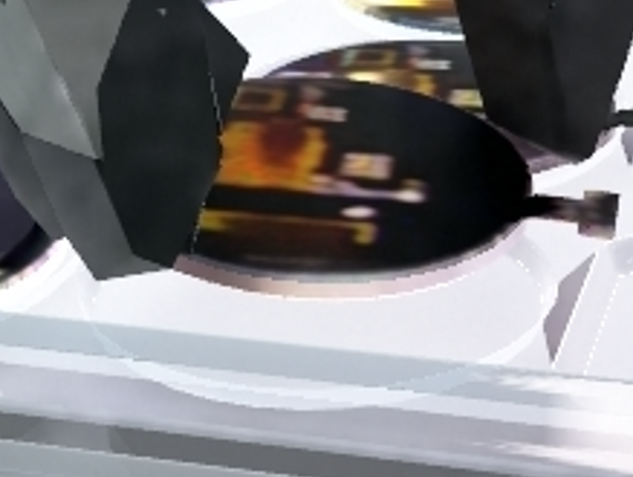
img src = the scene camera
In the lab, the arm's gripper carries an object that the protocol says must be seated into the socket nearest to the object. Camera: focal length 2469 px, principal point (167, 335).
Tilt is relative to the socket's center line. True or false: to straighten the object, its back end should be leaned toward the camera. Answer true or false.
false
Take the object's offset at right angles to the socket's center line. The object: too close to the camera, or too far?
Too far
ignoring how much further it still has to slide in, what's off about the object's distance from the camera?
it's too far
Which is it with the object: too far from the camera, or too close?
Too far from the camera, 6.7 mm.
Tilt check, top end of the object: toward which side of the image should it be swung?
Left
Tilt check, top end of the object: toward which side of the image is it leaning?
Right
